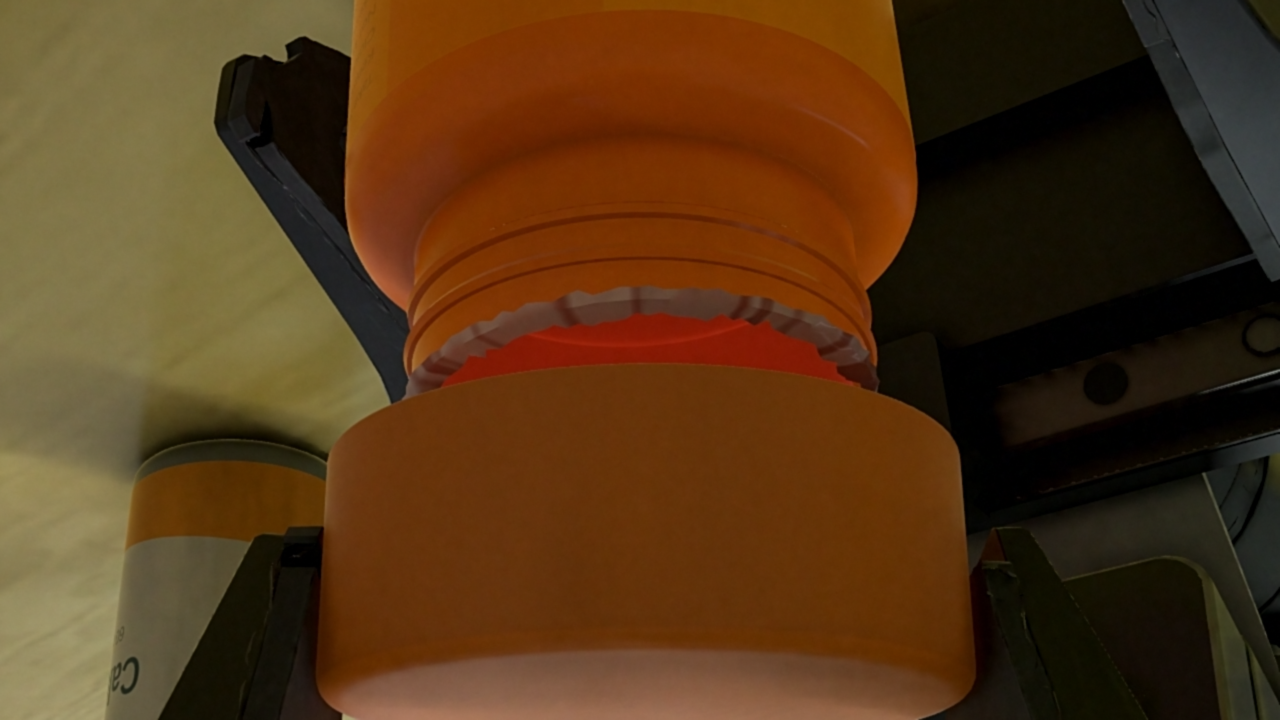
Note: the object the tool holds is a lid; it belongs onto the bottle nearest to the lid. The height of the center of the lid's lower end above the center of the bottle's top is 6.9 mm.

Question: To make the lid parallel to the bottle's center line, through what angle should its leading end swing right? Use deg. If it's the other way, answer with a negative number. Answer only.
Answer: -2

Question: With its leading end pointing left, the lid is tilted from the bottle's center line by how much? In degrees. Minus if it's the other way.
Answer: -2

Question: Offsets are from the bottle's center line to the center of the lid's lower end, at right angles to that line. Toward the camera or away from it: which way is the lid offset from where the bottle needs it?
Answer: Toward

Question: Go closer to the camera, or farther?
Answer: Farther.

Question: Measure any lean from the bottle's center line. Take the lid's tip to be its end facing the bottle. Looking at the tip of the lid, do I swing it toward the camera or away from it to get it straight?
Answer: Away

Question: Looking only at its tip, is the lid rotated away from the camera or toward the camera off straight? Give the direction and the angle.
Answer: Toward the camera, 6°
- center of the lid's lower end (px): (643, 474)
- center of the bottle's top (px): (644, 415)
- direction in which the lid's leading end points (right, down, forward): [-0.01, -0.93, 0.37]
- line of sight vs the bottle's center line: 64°
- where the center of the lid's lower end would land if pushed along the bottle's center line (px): (639, 398)
